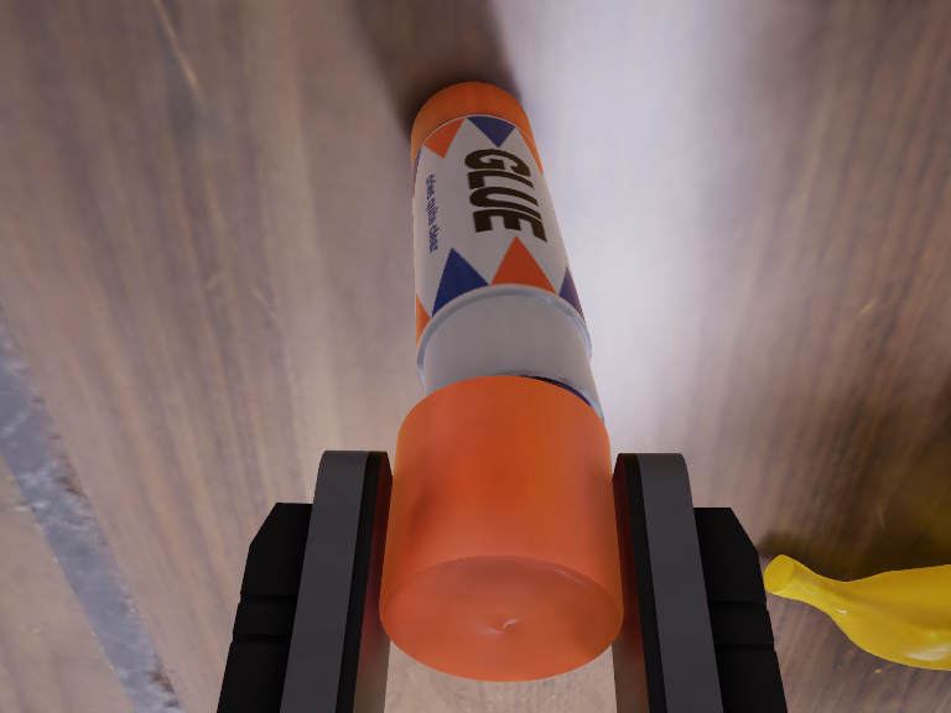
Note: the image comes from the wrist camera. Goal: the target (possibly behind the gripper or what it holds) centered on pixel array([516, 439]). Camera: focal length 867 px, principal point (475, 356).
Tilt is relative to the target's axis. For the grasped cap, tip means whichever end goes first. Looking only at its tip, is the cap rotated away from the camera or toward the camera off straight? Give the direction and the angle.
Toward the camera, 2.6°
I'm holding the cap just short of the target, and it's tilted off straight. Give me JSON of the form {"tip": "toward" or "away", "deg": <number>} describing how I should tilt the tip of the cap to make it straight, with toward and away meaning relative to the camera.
{"tip": "away", "deg": 2.6}
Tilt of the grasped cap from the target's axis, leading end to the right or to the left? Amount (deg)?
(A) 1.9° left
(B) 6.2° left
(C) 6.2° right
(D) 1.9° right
C
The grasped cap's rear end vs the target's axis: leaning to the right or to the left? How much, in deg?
left, 6.2°
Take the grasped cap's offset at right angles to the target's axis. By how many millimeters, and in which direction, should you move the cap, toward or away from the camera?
5.4 mm away from the camera
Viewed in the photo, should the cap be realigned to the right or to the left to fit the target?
Right
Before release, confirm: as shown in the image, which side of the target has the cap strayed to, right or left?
Left
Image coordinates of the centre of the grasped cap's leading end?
(502, 451)
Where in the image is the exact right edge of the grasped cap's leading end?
(610, 445)
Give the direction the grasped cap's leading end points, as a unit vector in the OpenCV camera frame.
[0.03, -0.68, 0.74]
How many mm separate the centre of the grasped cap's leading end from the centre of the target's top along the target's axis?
7.2 mm
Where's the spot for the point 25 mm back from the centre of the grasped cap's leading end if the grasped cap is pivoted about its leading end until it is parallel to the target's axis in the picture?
(524, 620)
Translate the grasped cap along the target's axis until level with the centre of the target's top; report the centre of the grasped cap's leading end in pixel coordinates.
(497, 412)
